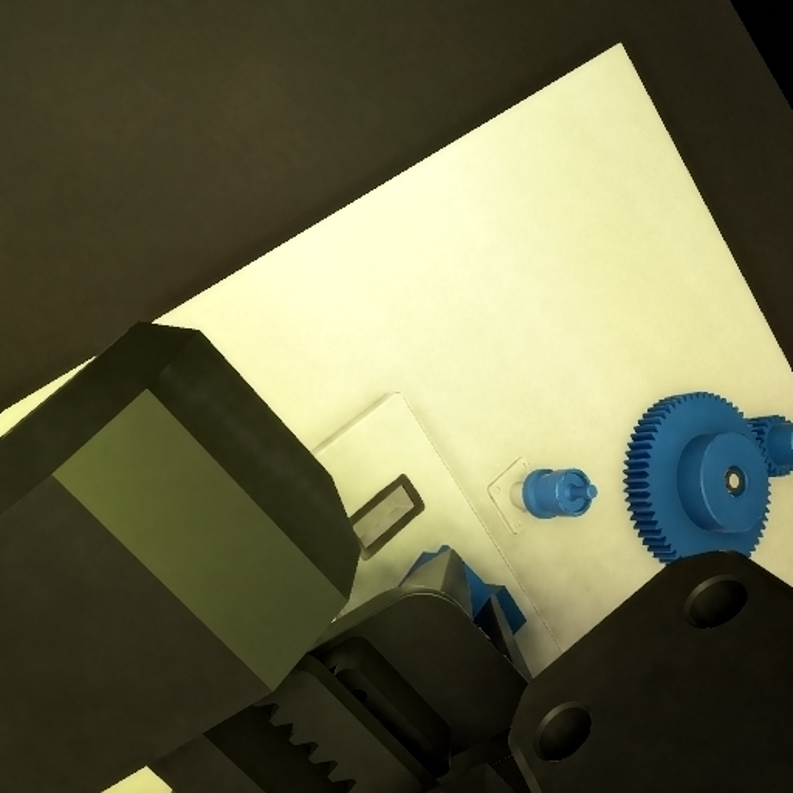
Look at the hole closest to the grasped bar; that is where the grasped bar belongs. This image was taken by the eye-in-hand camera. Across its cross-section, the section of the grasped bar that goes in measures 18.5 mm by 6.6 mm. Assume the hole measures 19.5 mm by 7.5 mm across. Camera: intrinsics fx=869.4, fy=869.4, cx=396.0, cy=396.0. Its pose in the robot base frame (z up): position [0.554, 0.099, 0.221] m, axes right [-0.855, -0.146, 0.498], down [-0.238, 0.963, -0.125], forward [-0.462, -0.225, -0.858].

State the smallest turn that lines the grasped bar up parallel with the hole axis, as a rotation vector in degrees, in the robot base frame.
[0, 0, 0]
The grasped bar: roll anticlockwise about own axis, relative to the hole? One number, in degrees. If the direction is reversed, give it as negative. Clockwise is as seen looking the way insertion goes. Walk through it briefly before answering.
Across its leading end, its midline runs from (389,617) to (431,560)
Matched to the hole, that would run from (385,612) to (435,565)
So it's rolled about 12° anticlockwise
Answer: +12
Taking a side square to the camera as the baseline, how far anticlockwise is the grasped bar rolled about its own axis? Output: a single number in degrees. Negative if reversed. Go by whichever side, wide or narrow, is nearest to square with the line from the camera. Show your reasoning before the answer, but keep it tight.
Across its leading end, its midline runs from (389,617) to (431,560)
Square to the camera, that would run from (406,625) to (415,551)
So it's rolled about 33° clockwise
Answer: -33
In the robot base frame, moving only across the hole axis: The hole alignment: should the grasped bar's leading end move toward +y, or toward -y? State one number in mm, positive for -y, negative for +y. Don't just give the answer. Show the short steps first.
Move toward the bottom of the picture ≈ -18.2 mm, along [-0.11, 0.99, 0.00]
Move away from the viewer ≈ -1.5 mm, along [-0.99, -0.11, 0.00]
y: -18.2 × 0.99 + -1.5 × -0.11 = -17.9 mm
Answer: +17.9
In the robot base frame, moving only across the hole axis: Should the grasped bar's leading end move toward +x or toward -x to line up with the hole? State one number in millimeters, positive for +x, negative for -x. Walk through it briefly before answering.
Move toward the bottom of the picture ≈ -18.2 mm, along [-0.11, 0.99, 0.00]
Move away from the viewer ≈ -1.5 mm, along [-0.99, -0.11, 0.00]
x: -18.2 × -0.11 + -1.5 × -0.99 = 3.5 mm
Answer: +3.5
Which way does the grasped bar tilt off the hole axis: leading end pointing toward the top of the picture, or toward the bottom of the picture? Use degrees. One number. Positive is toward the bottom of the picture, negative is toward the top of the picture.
0
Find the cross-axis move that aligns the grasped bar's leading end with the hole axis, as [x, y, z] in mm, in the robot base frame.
[3.4, -17.9, 0.0]
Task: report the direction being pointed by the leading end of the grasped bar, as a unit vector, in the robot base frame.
[0.00, 0.00, -1.00]
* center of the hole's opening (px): (384,516)
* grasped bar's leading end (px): (410,588)
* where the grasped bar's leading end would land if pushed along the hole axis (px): (385,585)
